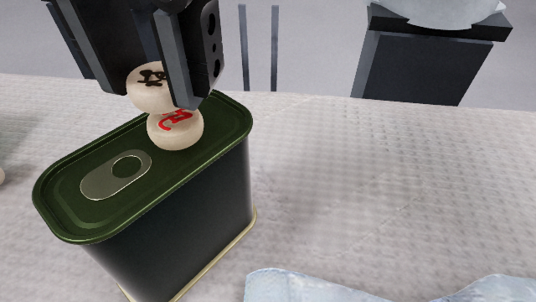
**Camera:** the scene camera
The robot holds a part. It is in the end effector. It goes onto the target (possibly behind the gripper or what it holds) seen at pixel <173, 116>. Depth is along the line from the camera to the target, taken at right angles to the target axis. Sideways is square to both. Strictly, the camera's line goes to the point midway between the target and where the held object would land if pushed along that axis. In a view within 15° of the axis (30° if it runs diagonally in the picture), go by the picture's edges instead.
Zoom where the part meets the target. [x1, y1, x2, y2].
[110, 40, 230, 160]
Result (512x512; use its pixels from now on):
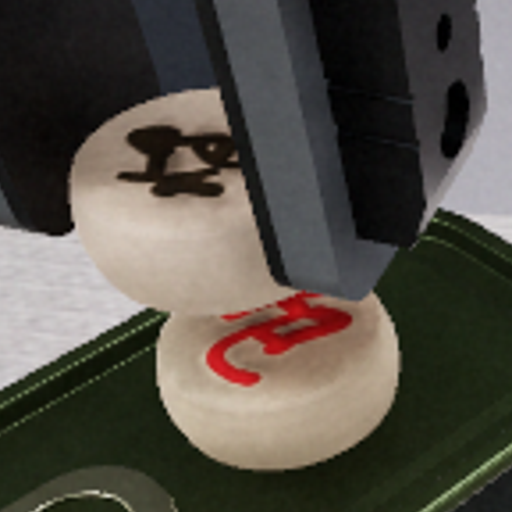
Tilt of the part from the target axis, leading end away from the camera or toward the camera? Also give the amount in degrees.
0 deg
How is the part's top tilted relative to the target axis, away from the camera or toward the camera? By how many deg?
0 deg
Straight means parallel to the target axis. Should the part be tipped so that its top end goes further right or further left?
left
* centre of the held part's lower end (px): [228, 242]
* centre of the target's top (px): [269, 326]
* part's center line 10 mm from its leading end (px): [203, 151]
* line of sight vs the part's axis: 55 deg
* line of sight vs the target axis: 51 deg
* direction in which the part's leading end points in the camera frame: [-0.03, 0.68, 0.73]
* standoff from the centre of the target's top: 12 mm
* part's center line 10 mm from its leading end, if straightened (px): [200, 152]
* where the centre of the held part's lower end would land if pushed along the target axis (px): [258, 339]
